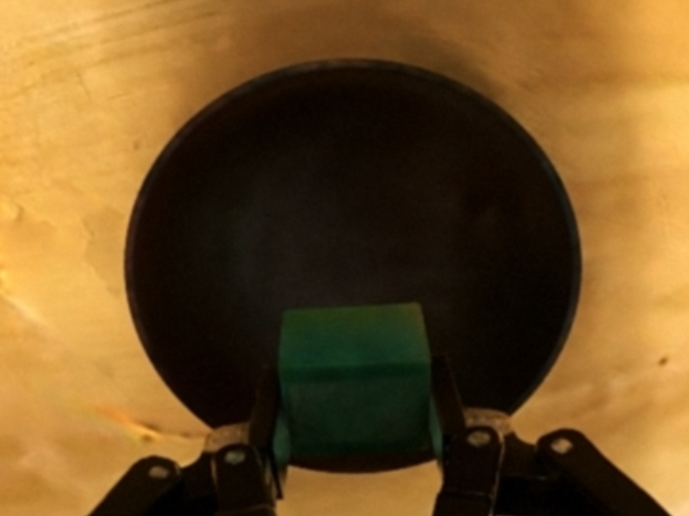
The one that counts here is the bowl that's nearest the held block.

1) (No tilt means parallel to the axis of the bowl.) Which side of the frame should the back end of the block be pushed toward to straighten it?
Left
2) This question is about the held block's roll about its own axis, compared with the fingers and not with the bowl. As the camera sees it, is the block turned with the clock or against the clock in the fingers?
with
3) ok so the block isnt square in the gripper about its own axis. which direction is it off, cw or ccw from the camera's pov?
cw
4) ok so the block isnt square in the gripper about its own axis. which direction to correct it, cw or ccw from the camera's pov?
ccw
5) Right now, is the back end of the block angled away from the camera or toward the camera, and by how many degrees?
Away from the camera, 9 degrees
